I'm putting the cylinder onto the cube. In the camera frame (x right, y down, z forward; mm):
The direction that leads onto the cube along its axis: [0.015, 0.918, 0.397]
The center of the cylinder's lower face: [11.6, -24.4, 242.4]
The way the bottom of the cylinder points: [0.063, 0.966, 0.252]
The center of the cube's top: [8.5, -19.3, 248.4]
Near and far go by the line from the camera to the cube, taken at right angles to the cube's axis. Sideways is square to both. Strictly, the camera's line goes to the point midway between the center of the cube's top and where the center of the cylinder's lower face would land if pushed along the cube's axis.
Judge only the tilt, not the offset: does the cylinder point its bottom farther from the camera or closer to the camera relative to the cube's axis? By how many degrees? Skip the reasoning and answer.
9° closer
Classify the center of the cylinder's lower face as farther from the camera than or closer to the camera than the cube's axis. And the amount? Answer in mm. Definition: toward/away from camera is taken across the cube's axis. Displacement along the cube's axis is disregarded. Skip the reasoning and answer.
3.3 mm closer
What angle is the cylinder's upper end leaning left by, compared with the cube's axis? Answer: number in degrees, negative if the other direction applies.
3
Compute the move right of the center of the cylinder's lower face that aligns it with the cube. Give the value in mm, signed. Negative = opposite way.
-3.4
